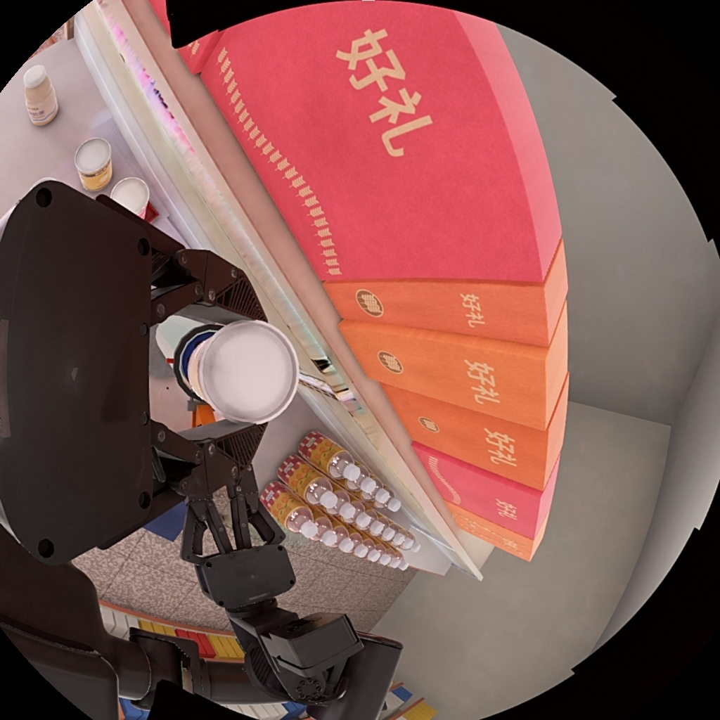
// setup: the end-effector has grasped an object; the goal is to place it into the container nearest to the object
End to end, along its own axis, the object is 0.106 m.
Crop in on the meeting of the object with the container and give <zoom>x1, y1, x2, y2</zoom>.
<zoom>150, 310, 320, 480</zoom>
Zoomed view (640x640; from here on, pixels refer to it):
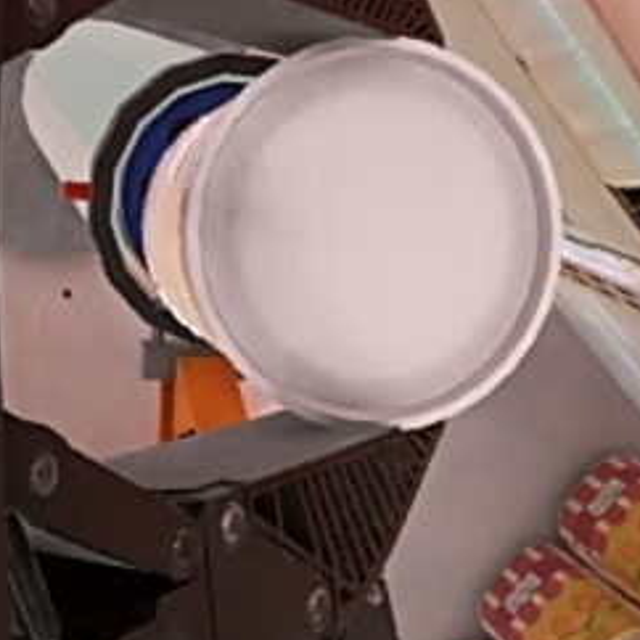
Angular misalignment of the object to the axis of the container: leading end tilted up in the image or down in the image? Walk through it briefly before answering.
Leading end at (266, 228)
50 mm back along its center line: (309, 230)
If it were straight, that would be at (336, 278)
The difference has a component of 50.9 px up in the image
At about 4.84 px/mm, that's 50.9 / 4.84 = 10.5 mm
Its back end leans asin(10.5 / 50) = 12° that way, so its leading end points down in the image
Answer: Down
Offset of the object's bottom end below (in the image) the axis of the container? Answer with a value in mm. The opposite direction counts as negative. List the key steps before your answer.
Leading end at (266, 228), container at (233, 203)
Gap along the axis ≈ 29.7 mm
Pushed straight in, it lands at (235, 204)
Its miss has a component of 2.0 px down in the image
Scale that way ≈ 3.76 px/mm
Offset = 2.0 / 3.76 = 0.5 mm
Answer: 0.5
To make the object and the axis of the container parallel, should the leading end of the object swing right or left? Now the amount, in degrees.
Left, 5°
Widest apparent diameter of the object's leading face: 256 px
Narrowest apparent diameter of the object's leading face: 242 px
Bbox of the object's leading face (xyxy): [142, 100, 386, 355]
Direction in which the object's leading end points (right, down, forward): [-0.58, 0.02, 0.81]
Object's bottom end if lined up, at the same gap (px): (264, 226)
